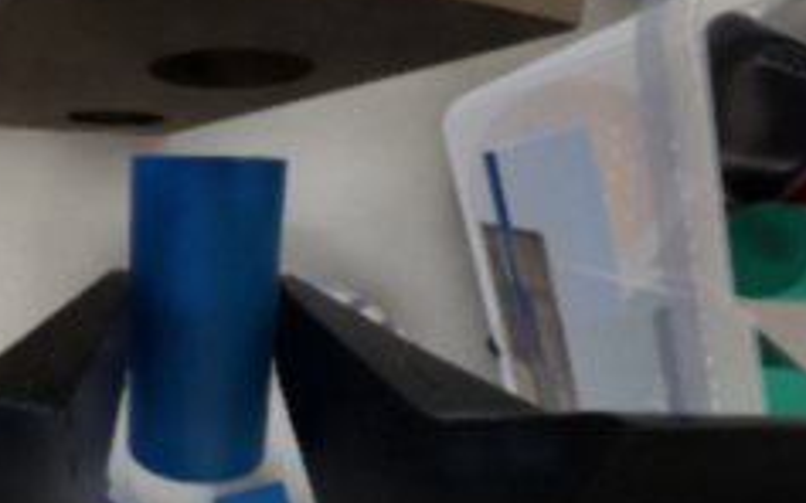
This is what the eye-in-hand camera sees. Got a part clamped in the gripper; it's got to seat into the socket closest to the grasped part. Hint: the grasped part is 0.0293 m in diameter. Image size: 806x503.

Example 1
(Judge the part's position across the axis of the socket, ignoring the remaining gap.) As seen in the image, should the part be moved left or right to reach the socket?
Right

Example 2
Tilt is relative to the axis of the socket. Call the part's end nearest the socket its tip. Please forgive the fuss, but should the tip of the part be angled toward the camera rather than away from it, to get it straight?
No

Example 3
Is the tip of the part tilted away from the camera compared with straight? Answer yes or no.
no

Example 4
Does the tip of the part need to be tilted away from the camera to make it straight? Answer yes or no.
yes
